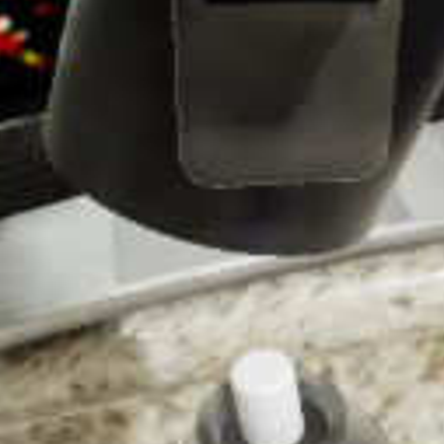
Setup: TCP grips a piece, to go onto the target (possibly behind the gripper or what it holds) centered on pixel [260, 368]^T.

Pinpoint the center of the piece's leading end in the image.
[217, 156]
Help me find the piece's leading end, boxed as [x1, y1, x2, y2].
[44, 83, 380, 258]
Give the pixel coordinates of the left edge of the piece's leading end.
[43, 128]
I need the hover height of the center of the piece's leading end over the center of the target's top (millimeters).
44.4 mm
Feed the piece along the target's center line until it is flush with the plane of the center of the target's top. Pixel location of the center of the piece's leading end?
[259, 370]
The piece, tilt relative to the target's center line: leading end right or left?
Left
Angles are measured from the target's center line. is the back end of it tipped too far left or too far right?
right
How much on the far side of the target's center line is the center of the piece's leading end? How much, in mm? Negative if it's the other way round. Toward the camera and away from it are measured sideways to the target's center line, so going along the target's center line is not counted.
-0.5
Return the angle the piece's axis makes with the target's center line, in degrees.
25.0 degrees
